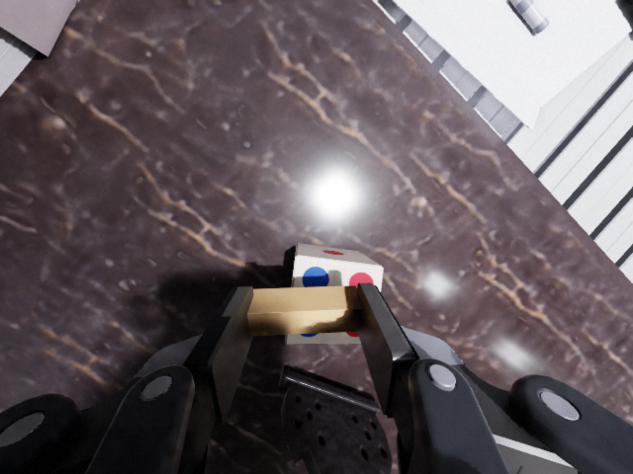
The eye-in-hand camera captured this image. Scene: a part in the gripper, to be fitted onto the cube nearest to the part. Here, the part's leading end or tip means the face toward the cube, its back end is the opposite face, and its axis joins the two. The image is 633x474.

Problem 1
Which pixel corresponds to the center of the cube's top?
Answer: [334, 303]
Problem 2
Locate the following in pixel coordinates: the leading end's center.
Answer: [304, 298]
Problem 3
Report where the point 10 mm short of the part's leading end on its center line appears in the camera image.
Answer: [305, 314]
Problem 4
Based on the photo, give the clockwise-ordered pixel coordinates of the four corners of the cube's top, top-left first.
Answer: [291, 256], [384, 261], [375, 347], [285, 345]
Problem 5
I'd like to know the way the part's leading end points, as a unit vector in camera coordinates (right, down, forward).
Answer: [-0.08, -0.41, 0.91]
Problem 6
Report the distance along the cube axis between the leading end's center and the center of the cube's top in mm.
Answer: 25.7 mm
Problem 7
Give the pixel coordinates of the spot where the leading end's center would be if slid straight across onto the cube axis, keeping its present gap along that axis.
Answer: [344, 326]
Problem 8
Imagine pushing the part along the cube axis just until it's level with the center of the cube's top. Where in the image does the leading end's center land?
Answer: [303, 280]
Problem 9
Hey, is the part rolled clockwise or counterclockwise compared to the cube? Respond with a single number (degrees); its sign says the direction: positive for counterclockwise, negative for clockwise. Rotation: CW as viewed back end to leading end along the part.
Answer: 4.7
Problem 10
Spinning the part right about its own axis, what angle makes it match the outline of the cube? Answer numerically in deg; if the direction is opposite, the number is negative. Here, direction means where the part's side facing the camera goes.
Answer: 4.7
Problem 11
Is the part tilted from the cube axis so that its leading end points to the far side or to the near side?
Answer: near side
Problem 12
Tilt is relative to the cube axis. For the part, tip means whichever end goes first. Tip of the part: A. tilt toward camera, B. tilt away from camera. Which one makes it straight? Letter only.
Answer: B
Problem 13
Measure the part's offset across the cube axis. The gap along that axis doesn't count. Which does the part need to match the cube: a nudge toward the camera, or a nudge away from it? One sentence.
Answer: It needs a nudge away from the camera.
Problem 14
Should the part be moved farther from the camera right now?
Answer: Yes
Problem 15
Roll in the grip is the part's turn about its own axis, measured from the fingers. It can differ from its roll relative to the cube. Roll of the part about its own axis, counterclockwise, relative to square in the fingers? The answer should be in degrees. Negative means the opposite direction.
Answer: -0.6
